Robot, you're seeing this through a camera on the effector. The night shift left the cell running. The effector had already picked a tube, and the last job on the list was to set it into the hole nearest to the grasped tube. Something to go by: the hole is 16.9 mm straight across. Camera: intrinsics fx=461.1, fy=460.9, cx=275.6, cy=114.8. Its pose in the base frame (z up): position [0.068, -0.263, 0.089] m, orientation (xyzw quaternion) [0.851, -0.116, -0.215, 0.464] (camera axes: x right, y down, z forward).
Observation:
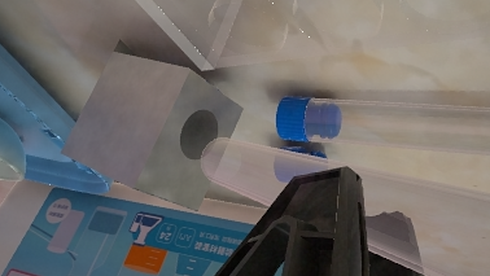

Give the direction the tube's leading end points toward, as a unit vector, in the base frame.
[-0.83, -0.45, -0.33]
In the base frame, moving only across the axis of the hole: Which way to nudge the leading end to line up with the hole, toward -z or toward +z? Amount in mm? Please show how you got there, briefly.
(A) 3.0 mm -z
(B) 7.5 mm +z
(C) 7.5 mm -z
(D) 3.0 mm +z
Move toward the bottom of the picture ≈ -5.4 mm, along [-0.23, -0.29, 0.93]
Move further from the camera ≈ -7.1 mm, along [0.07, -0.96, -0.29]
z: -5.4 × 0.93 + -7.1 × -0.29 = -3.0 mm
Answer: A
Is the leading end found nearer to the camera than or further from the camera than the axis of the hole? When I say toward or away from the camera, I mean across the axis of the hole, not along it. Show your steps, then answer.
Leading end at (222,160), hole at (199,134)
Gap along the axis ≈ 6.9 mm
Pushed straight in, it lands at (208,155)
Its miss has a component of 14.6 px further from the camera
Scale that way ≈ 2.05 px/mm
Offset = 14.6 / 2.05 = 7.1 mm
Answer: further
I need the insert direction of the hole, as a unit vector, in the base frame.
[-0.97, 0.00, -0.25]
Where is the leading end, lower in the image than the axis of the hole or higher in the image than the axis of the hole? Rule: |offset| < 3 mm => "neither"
lower
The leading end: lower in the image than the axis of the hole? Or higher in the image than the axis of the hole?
lower
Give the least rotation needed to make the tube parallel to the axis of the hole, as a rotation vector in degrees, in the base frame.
[7, 7, -26]
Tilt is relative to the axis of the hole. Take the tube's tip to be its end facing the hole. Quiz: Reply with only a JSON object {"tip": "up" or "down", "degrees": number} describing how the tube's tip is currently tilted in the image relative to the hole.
{"tip": "down", "degrees": 2}
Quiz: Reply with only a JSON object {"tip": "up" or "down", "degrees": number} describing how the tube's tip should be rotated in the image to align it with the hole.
{"tip": "up", "degrees": 2}
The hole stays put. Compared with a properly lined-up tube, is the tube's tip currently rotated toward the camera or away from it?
The tip is rotated 28° away from the camera.
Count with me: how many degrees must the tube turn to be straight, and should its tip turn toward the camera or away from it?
28 degrees, toward the camera.
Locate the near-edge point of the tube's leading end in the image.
(201,153)
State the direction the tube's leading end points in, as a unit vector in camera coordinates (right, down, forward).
[-0.47, -0.03, 0.88]
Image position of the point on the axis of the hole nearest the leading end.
(214,139)
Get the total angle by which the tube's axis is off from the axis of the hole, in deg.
28°
